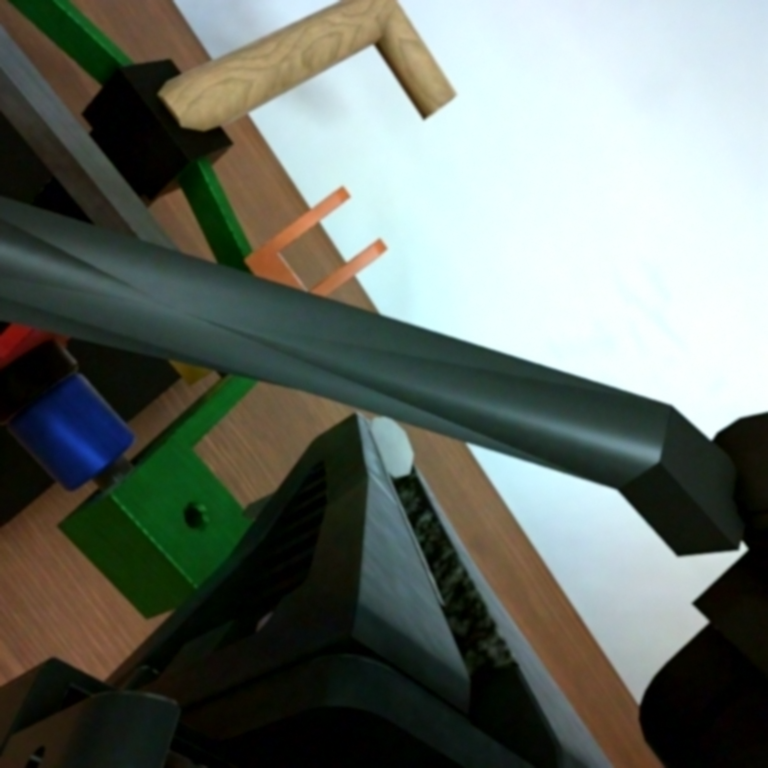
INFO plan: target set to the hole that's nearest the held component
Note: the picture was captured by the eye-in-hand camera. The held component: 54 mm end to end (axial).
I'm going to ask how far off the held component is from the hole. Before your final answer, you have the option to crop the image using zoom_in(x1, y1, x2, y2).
zoom_in(140, 440, 290, 590)
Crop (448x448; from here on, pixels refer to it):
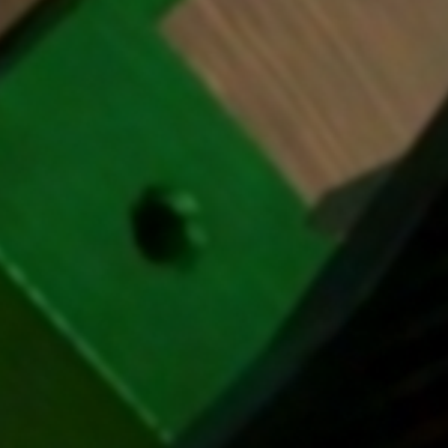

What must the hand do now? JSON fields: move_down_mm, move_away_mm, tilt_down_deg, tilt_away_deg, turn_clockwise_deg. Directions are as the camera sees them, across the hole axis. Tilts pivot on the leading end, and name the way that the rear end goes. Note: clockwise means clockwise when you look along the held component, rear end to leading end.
{"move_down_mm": -5.2, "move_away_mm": -7.8, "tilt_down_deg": 0, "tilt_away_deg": 1, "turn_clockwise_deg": 0}
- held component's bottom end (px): [310, 225]
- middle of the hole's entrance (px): [168, 228]
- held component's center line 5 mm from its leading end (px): [344, 209]
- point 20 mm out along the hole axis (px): [308, 159]
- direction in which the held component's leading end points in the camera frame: [-0.73, 0.40, 0.56]
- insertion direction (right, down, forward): [-0.74, 0.40, 0.54]
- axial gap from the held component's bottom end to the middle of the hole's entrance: 8 mm
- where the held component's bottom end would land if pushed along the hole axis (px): [255, 251]
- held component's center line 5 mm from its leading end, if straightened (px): [345, 209]
